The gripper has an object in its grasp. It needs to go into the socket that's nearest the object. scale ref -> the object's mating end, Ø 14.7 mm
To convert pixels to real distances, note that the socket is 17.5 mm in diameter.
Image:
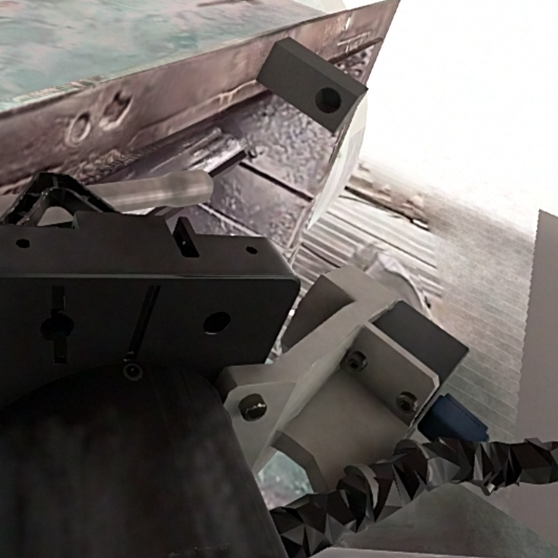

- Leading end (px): (206, 185)
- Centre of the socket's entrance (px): (327, 100)
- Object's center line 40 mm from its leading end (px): (130, 195)
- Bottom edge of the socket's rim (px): (326, 113)
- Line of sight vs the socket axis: 24°
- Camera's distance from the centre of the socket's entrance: 37.4 cm
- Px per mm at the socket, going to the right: 1.5
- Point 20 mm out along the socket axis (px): (317, 108)
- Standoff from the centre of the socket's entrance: 155.9 mm
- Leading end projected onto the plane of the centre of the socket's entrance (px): (328, 100)
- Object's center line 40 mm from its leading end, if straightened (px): (151, 222)
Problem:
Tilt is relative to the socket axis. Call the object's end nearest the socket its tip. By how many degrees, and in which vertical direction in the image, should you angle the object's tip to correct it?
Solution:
10° up
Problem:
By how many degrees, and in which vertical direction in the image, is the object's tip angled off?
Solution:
10° down
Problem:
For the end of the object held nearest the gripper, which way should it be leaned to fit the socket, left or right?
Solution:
right
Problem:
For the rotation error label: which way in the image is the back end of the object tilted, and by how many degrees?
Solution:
Left, 18°
